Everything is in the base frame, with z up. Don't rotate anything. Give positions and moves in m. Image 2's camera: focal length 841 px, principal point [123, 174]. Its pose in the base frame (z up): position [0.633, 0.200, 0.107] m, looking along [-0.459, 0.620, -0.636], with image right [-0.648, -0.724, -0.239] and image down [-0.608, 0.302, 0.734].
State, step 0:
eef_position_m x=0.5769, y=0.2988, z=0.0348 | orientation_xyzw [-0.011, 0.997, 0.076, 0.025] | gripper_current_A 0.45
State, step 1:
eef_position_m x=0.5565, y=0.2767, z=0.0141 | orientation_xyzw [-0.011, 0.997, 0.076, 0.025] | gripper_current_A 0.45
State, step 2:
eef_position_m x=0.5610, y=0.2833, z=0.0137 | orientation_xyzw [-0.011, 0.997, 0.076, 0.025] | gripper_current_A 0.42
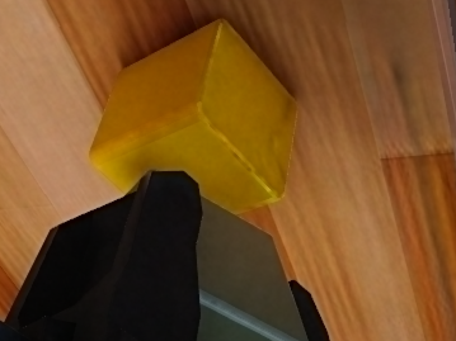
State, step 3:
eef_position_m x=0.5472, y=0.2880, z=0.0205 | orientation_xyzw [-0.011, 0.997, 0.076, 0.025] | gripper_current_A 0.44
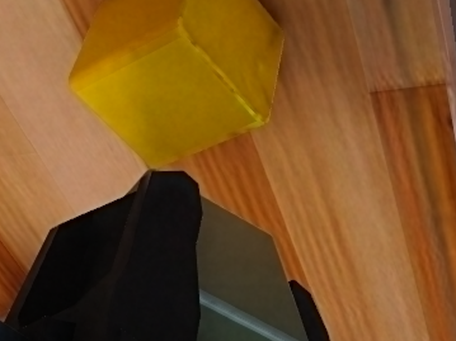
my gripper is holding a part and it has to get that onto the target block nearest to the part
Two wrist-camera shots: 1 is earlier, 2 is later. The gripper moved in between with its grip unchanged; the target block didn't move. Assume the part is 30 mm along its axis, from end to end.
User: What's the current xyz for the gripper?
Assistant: x=0.5472, y=0.2880, z=0.0205

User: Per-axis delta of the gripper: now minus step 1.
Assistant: x=-0.0093, y=0.0113, z=0.0064

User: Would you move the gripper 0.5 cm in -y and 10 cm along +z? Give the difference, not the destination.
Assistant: x=0.0000, y=-0.0050, z=0.1000
